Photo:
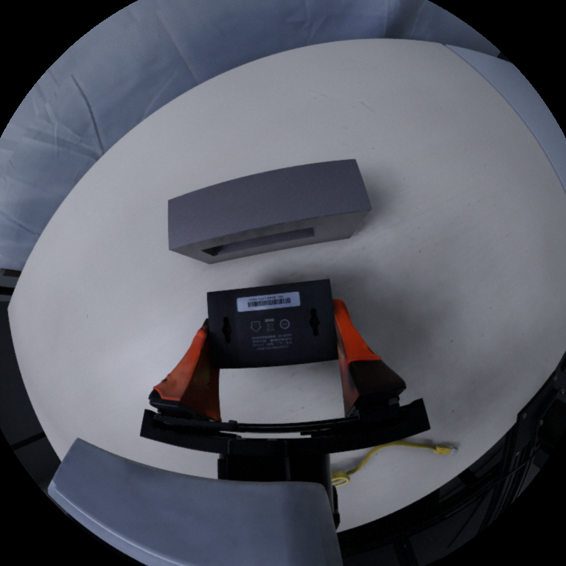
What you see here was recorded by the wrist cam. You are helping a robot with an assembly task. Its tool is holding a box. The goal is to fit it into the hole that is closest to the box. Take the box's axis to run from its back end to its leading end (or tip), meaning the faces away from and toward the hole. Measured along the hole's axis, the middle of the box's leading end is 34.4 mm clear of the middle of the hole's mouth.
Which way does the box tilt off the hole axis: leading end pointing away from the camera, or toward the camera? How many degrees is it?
away, 5 deg
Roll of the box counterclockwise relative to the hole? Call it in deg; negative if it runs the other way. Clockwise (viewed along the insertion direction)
-3
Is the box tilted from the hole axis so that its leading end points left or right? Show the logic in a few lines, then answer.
Leading end at [268, 288]
50 mm back along its center line: [275, 360]
If it were straight, that would be at [280, 358]
The difference has a component of 5.0 px left
At about 1.45 px/mm, that's 5.0 / 1.45 = 3.4 mm
Its back end leans asin(3.4 / 50) = 4° that way, so its leading end points right
Final answer: right
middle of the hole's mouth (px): [259, 242]
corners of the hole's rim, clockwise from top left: [200, 250], [316, 226], [314, 236], [213, 256]
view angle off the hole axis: 74 deg
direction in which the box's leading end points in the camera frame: [-0.10, -0.98, 0.17]
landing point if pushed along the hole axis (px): [260, 240]
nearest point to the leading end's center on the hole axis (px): [266, 288]
